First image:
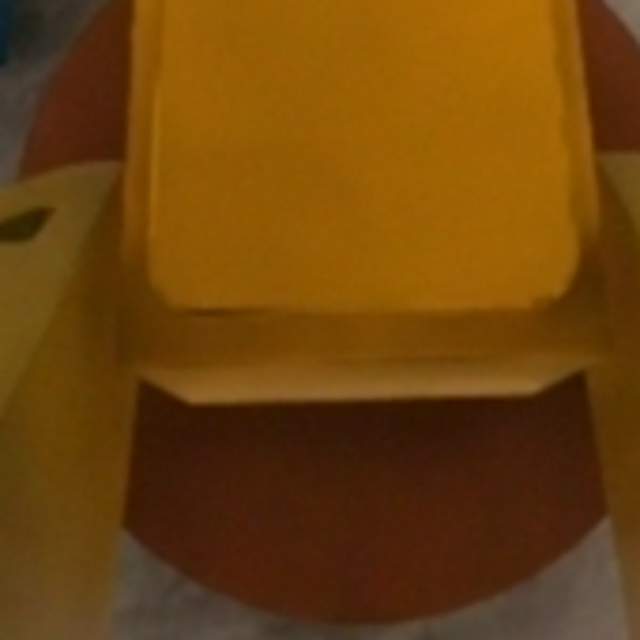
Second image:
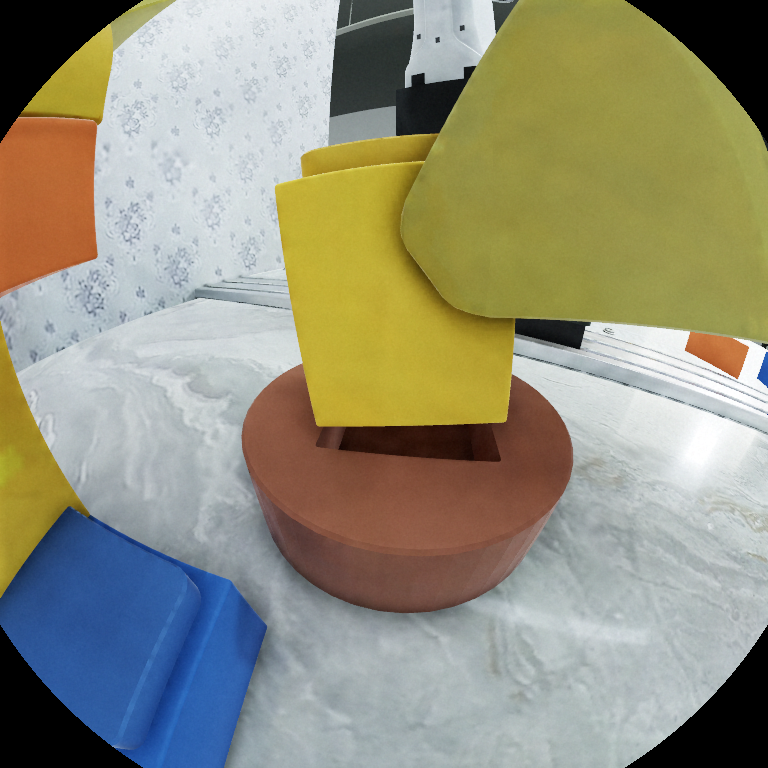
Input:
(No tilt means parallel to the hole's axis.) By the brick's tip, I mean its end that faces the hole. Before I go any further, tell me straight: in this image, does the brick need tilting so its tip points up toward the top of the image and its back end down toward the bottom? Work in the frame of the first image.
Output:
Yes
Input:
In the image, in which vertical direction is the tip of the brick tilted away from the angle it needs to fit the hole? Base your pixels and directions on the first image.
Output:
Down
